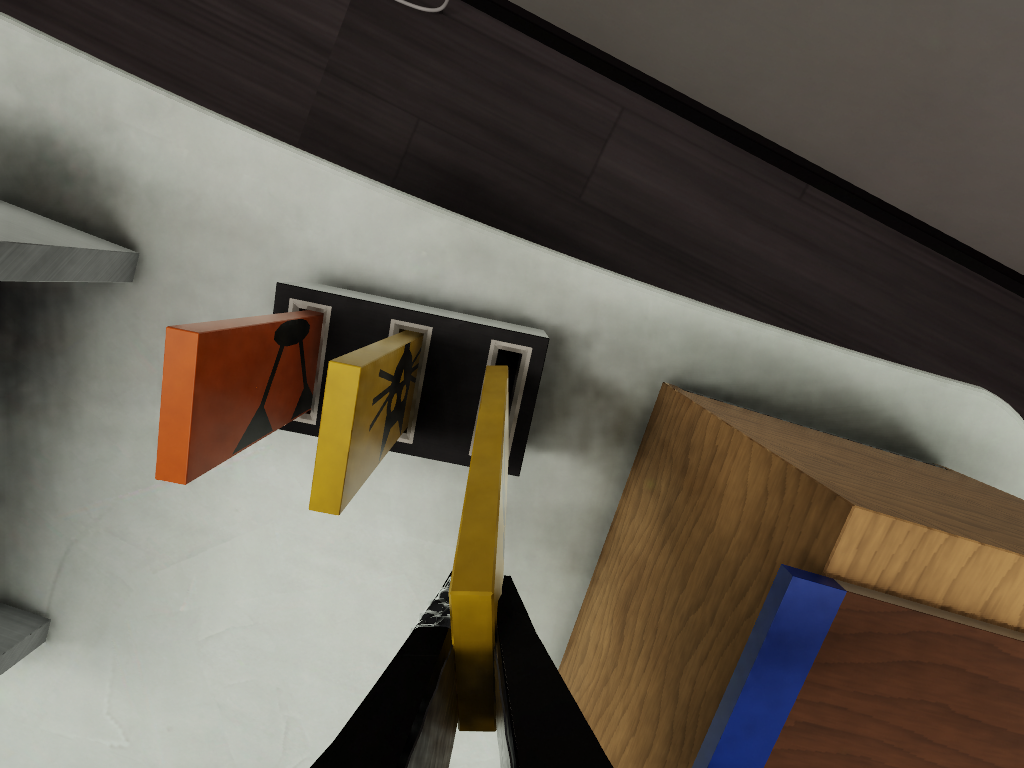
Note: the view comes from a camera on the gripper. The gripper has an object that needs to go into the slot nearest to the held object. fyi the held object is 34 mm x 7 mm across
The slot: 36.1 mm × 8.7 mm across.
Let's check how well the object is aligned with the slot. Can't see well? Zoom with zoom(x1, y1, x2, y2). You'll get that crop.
zoom(290, 140, 770, 620)
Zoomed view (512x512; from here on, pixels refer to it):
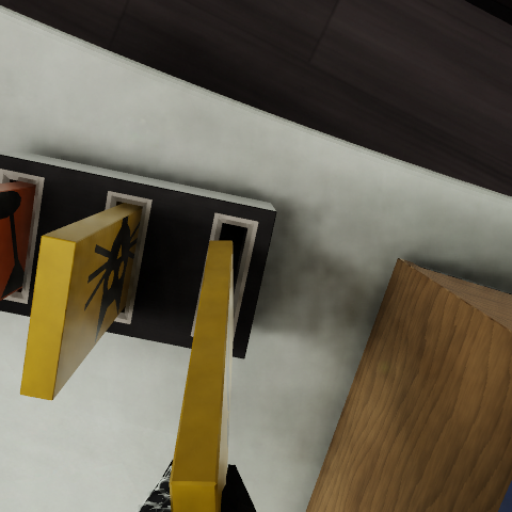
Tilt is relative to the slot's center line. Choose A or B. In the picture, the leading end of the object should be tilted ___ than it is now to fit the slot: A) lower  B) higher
A
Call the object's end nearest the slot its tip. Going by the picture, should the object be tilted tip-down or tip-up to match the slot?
tip-down
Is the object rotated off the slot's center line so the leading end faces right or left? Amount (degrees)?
Right, 1°
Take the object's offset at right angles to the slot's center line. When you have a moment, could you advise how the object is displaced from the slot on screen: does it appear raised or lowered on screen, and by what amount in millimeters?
Lowered, 1.9 mm
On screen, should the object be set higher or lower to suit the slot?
higher
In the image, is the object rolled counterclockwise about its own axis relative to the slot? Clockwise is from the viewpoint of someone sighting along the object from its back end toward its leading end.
Yes
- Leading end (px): (221, 290)
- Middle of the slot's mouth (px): (223, 280)
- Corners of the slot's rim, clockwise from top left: (219, 219), (252, 226), (228, 338), (196, 332)
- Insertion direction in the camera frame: [0.01, -0.19, 0.98]
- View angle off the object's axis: 28°
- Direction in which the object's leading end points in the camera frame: [0.02, -0.41, 0.91]
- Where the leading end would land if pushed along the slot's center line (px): (222, 286)
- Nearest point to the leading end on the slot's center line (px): (223, 284)
